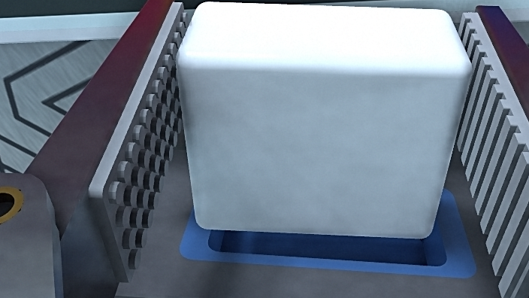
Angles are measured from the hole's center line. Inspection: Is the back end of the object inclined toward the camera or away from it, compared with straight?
The back end is inclined 6° toward the camera.
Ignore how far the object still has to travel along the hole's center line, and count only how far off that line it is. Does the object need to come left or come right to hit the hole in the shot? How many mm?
Right, 3.9 mm
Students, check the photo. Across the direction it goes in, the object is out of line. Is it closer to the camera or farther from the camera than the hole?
Closer
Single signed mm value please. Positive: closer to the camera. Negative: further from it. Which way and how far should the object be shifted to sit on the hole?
-2.4
